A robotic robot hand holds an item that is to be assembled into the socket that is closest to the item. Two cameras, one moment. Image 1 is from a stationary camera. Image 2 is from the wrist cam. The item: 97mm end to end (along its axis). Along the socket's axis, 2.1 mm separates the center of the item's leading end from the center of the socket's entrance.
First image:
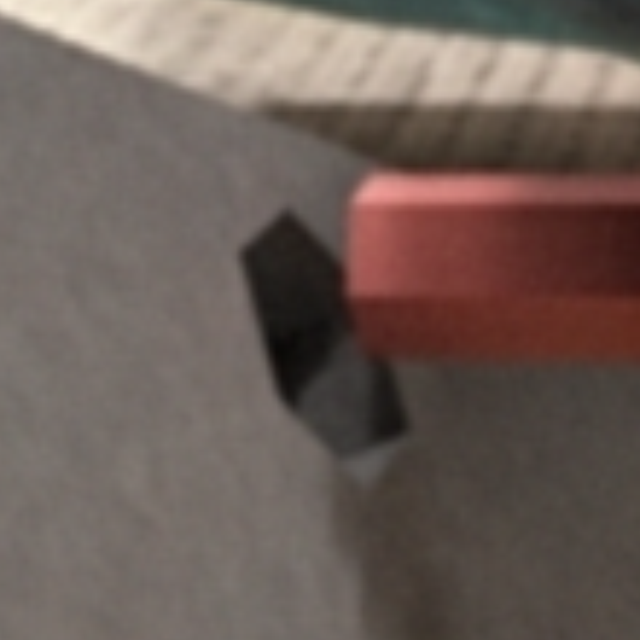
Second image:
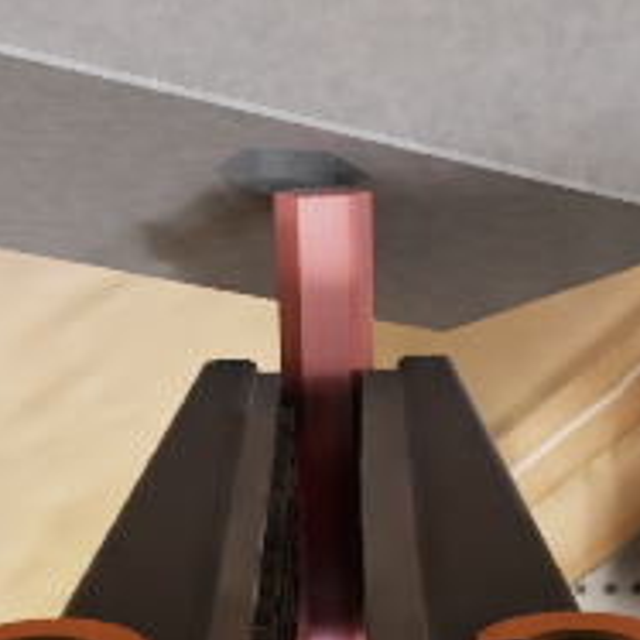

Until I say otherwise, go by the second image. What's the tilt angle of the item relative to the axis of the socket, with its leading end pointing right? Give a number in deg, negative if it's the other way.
-5
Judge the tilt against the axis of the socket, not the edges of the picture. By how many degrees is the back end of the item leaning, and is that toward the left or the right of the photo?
5°, toward the right.
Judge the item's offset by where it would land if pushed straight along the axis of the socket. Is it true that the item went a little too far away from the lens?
No
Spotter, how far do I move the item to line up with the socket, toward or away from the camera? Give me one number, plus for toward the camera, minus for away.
-2 mm
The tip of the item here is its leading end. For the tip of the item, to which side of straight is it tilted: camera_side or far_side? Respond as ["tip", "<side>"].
["tip", "camera_side"]
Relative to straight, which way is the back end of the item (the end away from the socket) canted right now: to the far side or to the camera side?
Far side
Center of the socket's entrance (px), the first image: [327, 345]
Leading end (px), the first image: [366, 266]
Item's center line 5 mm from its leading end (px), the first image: [486, 267]
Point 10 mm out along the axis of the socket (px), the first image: [540, 252]
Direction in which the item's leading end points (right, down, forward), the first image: [-0.96, 0.02, 0.27]
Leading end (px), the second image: [322, 192]
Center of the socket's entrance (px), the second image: [292, 173]
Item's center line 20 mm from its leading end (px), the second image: [328, 437]
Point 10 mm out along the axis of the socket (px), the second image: [285, 294]
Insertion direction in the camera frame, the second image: [0.06, -0.99, 0.16]
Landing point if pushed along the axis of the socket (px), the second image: [324, 166]
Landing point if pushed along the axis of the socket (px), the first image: [324, 285]
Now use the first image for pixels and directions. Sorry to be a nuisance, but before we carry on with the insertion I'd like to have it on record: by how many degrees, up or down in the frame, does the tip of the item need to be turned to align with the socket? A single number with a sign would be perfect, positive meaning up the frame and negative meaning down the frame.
-23°
